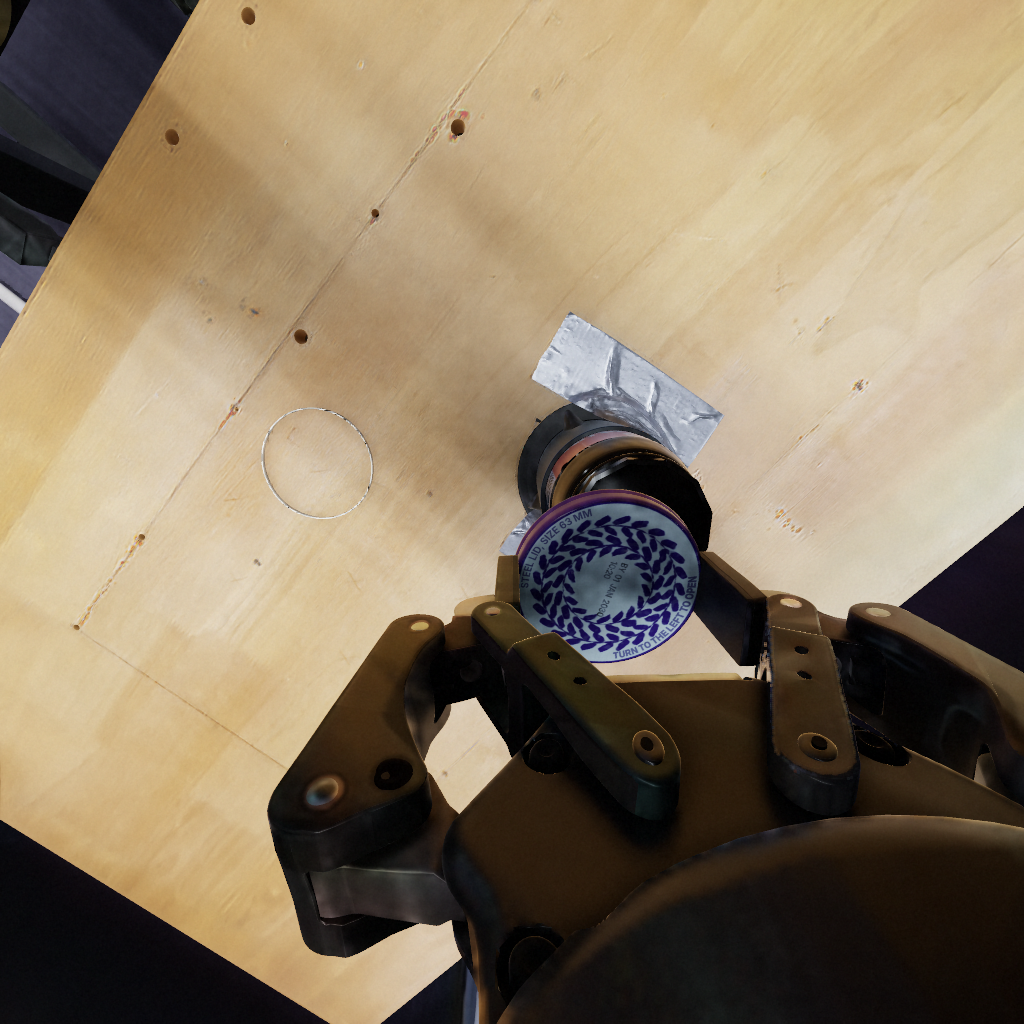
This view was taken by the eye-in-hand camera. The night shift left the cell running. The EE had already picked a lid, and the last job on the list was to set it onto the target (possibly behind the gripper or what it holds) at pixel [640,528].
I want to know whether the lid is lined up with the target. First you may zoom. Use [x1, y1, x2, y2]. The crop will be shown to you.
[390, 350, 800, 760]
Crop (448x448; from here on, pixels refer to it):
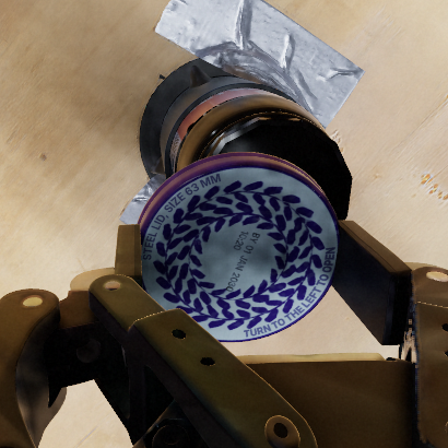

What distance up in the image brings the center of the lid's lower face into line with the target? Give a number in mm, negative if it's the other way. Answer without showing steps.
10

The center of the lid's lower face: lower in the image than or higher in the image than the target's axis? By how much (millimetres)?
lower, 10 mm

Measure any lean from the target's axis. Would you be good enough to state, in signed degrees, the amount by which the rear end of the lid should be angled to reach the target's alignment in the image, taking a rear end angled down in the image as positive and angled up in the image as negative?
-7.1°

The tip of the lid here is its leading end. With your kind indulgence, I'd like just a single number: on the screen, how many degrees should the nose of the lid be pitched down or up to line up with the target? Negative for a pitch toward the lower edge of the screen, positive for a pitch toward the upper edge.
-7.1°

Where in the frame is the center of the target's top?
x=273, y=195

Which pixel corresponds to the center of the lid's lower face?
x=233, y=247

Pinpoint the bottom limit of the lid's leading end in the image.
x=226, y=330

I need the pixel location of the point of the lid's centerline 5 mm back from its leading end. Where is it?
x=236, y=254

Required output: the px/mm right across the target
2.6

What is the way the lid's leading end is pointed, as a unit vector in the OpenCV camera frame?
[-0.01, -0.36, 0.93]

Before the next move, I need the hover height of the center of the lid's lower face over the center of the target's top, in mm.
29 mm

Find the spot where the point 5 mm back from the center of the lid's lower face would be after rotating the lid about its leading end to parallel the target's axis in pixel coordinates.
x=236, y=253
